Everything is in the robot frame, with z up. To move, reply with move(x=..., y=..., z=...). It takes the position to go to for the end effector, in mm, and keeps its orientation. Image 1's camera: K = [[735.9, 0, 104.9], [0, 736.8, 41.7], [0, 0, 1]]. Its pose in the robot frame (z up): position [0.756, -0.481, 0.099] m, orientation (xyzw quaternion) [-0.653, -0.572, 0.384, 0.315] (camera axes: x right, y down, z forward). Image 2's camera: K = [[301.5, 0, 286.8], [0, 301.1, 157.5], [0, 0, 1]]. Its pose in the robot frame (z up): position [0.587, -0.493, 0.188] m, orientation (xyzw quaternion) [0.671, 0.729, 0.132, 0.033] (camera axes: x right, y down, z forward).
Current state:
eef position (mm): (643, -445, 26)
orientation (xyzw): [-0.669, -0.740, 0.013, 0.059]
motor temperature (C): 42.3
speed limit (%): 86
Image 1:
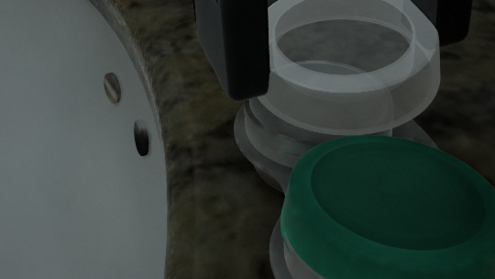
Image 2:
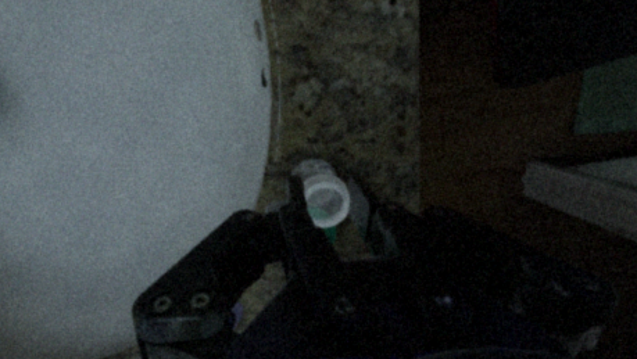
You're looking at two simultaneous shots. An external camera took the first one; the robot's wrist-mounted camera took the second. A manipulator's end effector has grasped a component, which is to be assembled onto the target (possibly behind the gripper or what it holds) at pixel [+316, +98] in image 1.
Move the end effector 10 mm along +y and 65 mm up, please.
move(x=643, y=-435, z=91)
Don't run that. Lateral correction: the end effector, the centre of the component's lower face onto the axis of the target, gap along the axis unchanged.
move(x=638, y=-448, z=26)
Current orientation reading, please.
[-0.669, -0.740, 0.013, 0.059]
